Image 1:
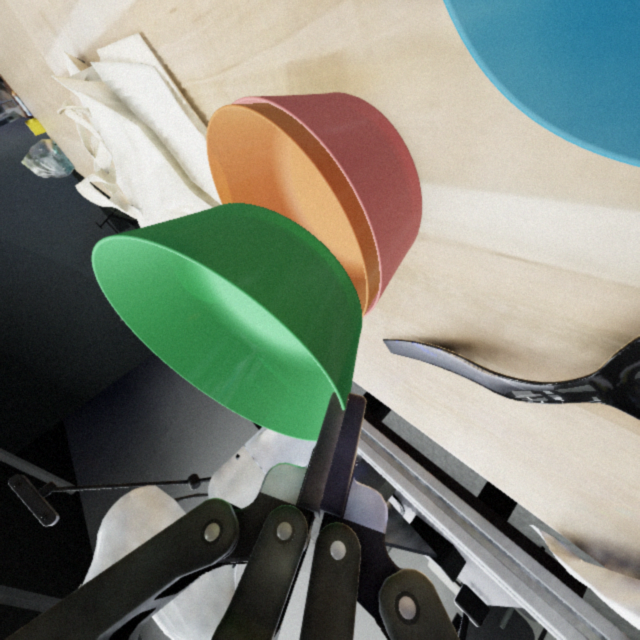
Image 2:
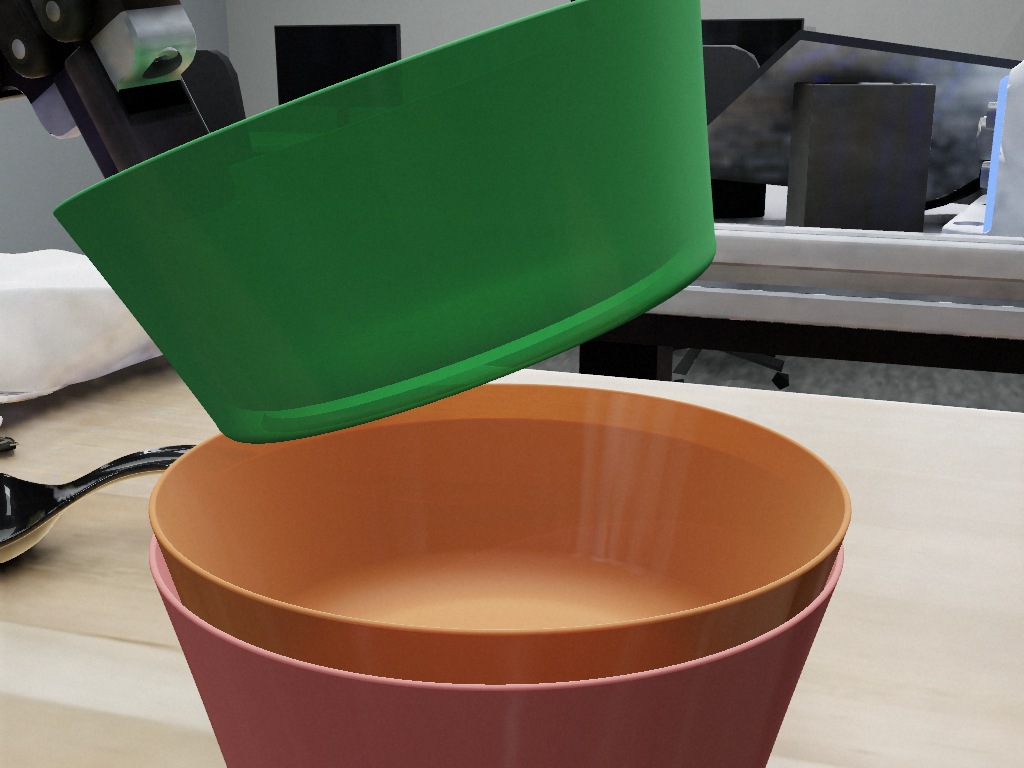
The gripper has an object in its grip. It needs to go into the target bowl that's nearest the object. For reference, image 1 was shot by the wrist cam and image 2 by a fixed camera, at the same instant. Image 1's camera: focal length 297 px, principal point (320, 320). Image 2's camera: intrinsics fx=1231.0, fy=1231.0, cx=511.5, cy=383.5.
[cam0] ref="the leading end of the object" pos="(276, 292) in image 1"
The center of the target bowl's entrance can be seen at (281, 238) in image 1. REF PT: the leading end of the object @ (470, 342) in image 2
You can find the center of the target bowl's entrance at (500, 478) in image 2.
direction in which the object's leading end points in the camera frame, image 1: [0.45, -0.68, 0.58]
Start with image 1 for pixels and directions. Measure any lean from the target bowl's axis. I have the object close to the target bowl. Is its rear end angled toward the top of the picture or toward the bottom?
Bottom
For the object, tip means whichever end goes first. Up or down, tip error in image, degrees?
Up 9°
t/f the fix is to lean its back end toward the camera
false
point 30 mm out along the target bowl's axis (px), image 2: (501, 312)
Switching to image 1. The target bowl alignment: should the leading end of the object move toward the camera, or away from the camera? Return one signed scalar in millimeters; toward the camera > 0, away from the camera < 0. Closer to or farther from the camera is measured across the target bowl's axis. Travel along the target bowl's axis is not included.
0
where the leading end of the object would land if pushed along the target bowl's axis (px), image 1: (304, 270)
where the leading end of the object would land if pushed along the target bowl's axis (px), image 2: (471, 442)
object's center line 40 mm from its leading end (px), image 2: (394, 138)
